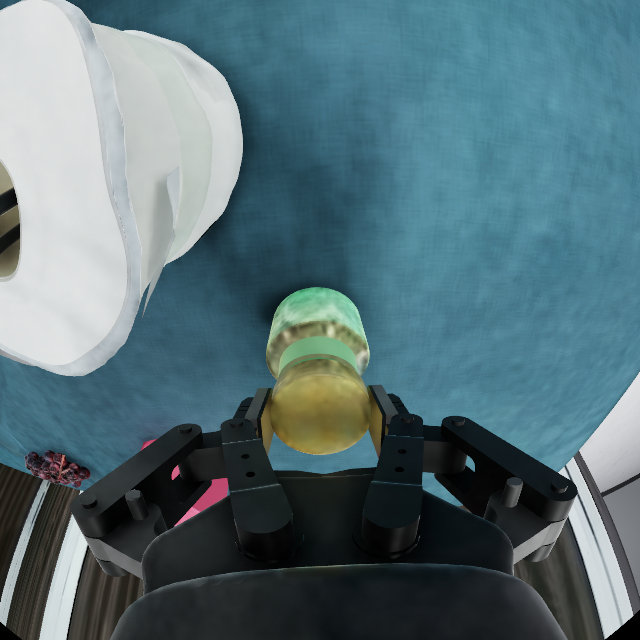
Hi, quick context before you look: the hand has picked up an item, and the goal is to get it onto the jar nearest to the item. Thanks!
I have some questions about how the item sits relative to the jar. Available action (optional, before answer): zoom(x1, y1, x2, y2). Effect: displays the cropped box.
zoom(250, 310, 410, 470)
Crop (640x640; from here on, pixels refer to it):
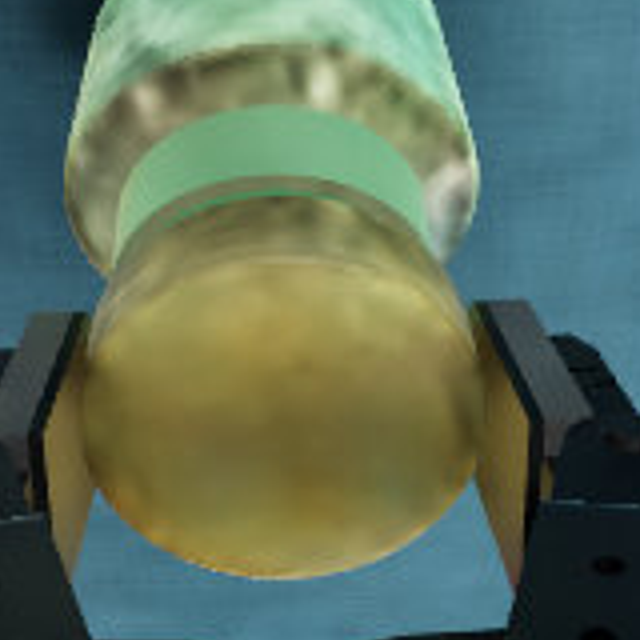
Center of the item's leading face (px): (280, 362)
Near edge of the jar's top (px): (270, 173)
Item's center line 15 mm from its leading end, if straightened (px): (283, 461)
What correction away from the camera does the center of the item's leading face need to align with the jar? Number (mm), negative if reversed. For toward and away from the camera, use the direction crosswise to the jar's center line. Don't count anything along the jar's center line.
1
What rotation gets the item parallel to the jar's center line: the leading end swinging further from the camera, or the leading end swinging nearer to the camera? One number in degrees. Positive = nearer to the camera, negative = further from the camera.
15
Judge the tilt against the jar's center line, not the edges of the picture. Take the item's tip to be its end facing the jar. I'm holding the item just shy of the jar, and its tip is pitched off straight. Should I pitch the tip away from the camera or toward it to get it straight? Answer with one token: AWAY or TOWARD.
TOWARD
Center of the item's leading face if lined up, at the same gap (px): (275, 366)
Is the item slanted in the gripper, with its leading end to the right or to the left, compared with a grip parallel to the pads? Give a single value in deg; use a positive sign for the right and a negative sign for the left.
0
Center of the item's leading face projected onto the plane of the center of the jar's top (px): (278, 291)
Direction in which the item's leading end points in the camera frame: [-0.02, -0.36, 0.93]
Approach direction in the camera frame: [-0.02, -0.59, 0.81]
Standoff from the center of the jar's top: 12 mm
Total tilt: 15 degrees
